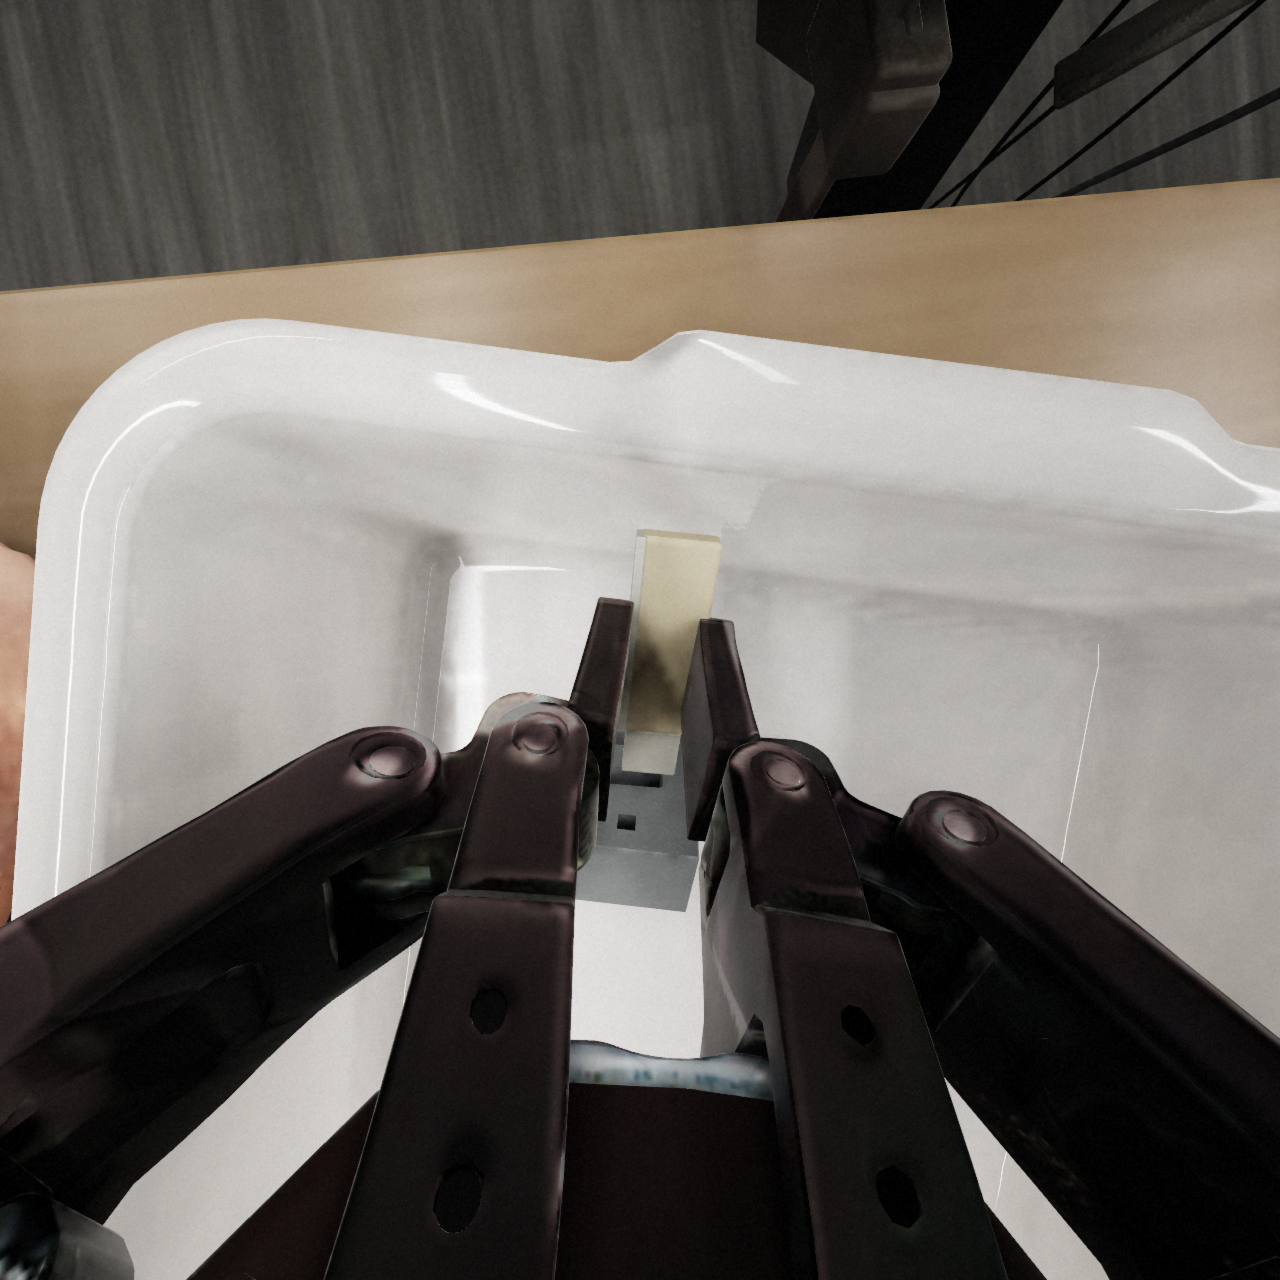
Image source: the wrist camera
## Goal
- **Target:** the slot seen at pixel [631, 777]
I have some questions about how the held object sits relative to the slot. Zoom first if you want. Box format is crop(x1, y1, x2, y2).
crop(380, 600, 750, 970)
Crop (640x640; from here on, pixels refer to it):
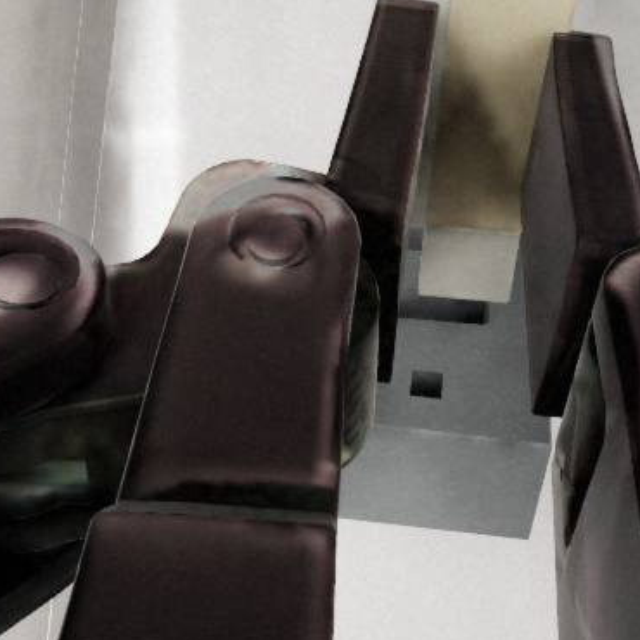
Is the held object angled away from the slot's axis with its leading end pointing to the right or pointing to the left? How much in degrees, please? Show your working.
Leading end at [463, 291]
30 mm back along its center line: [489, 99]
If it were straight, that would be at [491, 107]
The difference has a component of 2.8 px to the left
At about 8.67 px/mm, that's 2.8 / 8.67 = 0.3 mm
Its rear end leans asin(0.3 / 30) = 1° that way, so its leading end points to the right
So: 1° right
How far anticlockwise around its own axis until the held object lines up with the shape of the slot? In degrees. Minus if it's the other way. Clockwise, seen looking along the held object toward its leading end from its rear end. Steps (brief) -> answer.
Across its leading end, its midline runs from [418, 287] to [508, 295]
Matched to the slot, that would run from [418, 286] to [508, 296]
So it's rolled about 2° anticlockwise
So: -2
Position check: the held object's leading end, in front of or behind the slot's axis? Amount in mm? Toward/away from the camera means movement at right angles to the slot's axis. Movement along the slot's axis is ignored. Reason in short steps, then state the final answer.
Leading end at [463, 291], slot at [434, 306]
Gap along the axis ≈ 14.4 mm
Pushed straight in, it lands at [452, 364]
Its miss has a component of 54.4 px toward the viewer
Scale that way ≈ 5.38 px/mm
Offset = 54.4 / 5.38 = 10.1 mm
So: 10.1 mm in front
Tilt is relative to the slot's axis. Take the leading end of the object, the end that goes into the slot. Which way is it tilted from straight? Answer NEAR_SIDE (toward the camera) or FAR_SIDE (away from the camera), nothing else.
NEAR_SIDE
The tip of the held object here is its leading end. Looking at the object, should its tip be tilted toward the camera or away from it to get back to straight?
away
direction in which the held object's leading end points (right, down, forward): [-0.09, 0.86, 0.50]
